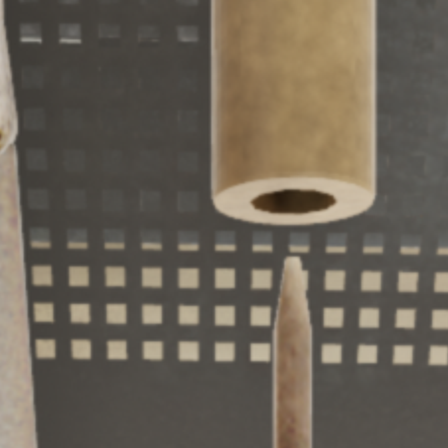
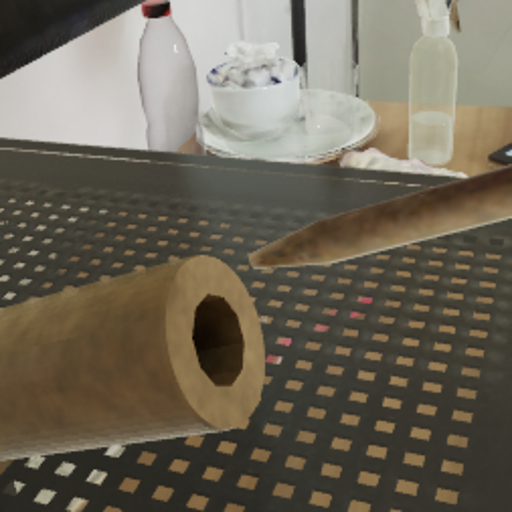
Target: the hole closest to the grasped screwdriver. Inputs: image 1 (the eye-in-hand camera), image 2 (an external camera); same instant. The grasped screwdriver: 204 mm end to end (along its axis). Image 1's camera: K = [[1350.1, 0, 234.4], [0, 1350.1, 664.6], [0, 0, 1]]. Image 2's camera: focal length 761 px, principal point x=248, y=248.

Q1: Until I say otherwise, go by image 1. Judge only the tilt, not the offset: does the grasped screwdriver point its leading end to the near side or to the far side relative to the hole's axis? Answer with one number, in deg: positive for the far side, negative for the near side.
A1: 0
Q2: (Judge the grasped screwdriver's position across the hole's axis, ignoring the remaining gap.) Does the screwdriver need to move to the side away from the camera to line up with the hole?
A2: Yes
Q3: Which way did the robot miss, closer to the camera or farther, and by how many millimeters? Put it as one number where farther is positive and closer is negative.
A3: -8 mm
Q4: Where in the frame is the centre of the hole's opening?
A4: x=293, y=202
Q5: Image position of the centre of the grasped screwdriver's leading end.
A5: x=292, y=258
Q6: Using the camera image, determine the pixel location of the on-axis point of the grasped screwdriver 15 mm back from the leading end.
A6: x=291, y=393
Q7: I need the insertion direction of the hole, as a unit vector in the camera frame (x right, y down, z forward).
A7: [0.00, -1.00, -0.05]
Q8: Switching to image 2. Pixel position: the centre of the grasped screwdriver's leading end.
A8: x=253, y=260
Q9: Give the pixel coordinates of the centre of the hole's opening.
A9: x=219, y=339
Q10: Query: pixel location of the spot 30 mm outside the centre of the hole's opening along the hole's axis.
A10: x=499, y=282
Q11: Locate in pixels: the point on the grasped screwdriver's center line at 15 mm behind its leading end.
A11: x=395, y=223
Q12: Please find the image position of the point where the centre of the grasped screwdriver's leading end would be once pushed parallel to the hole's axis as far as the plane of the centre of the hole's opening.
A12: x=183, y=279
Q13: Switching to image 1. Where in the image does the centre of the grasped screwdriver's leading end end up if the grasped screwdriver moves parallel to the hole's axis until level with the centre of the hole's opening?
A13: x=292, y=180
